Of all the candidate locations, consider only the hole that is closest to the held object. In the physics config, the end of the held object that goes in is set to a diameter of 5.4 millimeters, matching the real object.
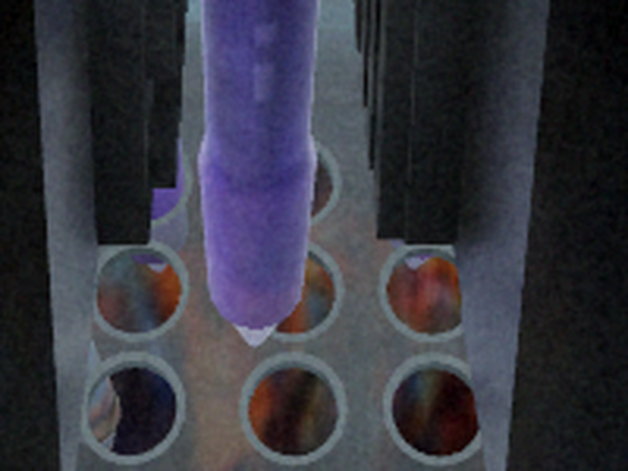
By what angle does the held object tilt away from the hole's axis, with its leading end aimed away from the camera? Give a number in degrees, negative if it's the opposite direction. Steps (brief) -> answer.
If it were straight, the held object would be seen about 18° from end-on
It's seen about 22° from end-on
Its top leans 22 - 18 = 4° away from the camera, so its leading end points toward the camera
=> -4
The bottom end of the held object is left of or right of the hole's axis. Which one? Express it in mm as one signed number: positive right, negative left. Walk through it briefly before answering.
Leading end at [254, 341], hole at [293, 407]
Gap along the axis ≈ 23.6 mm
Pushed straight in, it lands at [256, 401]
Its miss has a component of 36.6 px left
Scale that way ≈ 7.85 px/mm
Offset = 36.6 / 7.85 = 4.7 mm
=> -4.7
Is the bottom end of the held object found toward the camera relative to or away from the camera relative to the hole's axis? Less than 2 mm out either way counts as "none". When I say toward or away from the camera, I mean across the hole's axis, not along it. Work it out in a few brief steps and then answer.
Leading end at [254, 341], hole at [293, 407]
Gap along the axis ≈ 23.6 mm
Pushed straight in, it lands at [256, 401]
Its miss has a component of 5.9 px away from the camera
Scale that way ≈ 8.22 px/mm
Offset = 5.9 / 8.22 = 0.7 mm
=> none
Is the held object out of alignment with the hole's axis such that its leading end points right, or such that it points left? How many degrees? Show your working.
Leading end at [254, 341]
50 mm back along its center line: [258, 125]
If it were straight, that would be at [249, 165]
The difference has a component of 7.6 px right
At about 10.79 px/mm, that's 7.6 / 10.79 = 0.7 mm
Its top leans asin(0.7 / 50) = 1° that way, so its leading end points left
=> Left, 1 degree
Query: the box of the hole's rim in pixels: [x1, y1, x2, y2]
[247, 360, 338, 455]
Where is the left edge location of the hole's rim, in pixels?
[247, 407]
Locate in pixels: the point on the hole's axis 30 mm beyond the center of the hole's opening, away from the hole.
[295, 330]
